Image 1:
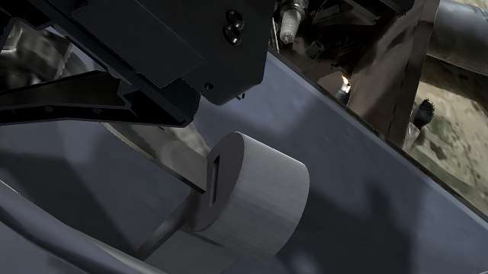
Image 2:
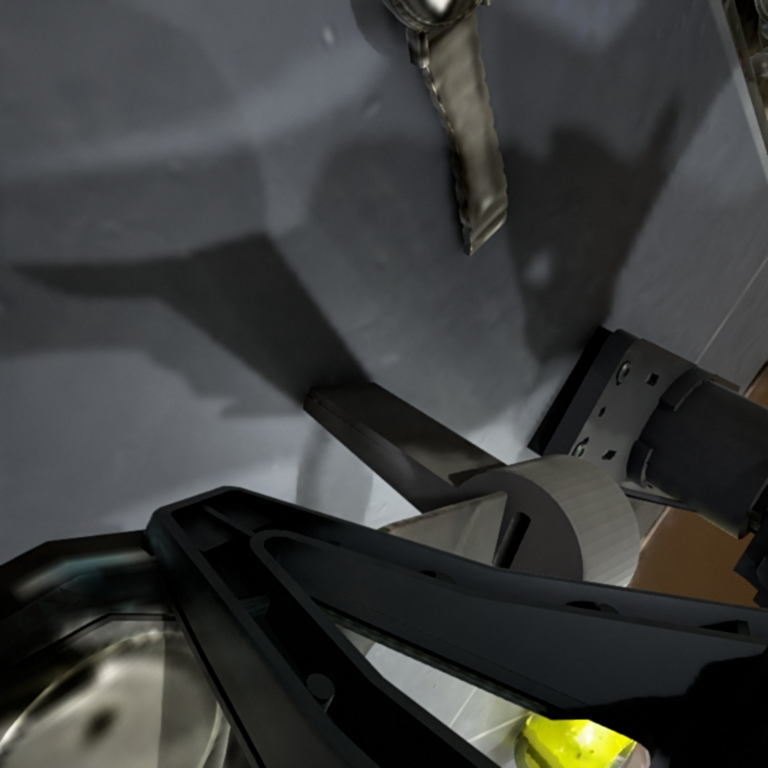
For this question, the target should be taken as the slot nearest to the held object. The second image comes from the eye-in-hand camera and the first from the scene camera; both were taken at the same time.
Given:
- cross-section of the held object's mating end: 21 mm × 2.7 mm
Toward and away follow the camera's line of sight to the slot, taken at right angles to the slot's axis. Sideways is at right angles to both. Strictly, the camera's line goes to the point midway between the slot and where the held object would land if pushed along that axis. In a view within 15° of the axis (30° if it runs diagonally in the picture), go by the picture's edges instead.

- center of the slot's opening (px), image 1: (214, 180)
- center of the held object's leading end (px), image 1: (206, 177)
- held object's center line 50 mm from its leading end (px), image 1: (85, 108)
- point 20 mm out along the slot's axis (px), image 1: (165, 157)
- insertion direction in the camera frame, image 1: [0.83, 0.41, 0.37]
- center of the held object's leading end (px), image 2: (495, 534)
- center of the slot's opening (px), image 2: (505, 555)
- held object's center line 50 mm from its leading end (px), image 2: (344, 596)
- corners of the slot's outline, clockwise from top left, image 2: (516, 507), (532, 518), (494, 600), (480, 588)
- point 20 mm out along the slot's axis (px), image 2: (450, 577)
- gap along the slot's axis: 0.2 cm
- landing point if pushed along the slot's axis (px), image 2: (499, 533)
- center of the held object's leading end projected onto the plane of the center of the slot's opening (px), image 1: (209, 178)
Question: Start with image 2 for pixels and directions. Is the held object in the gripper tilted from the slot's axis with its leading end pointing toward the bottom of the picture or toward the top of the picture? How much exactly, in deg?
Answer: up, 1°
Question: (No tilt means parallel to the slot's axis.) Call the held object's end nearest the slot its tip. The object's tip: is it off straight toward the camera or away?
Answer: Away, by 4°.
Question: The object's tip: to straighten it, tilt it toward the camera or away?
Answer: Toward, by 4°.
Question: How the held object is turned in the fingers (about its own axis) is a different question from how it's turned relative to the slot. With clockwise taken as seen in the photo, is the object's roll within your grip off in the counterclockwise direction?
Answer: Yes
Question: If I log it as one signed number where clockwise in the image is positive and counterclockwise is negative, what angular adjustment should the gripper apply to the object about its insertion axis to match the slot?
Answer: 13°
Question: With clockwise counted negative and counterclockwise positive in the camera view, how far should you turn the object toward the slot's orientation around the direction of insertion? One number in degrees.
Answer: -13°
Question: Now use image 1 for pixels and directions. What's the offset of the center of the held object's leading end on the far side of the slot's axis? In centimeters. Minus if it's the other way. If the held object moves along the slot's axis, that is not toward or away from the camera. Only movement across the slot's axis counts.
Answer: 0.5
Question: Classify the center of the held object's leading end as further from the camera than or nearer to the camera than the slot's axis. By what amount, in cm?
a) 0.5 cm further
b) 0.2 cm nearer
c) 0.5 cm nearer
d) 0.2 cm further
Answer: a
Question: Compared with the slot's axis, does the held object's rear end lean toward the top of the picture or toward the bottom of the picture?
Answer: up
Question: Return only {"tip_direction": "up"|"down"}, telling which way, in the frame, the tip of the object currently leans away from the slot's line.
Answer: {"tip_direction": "down"}
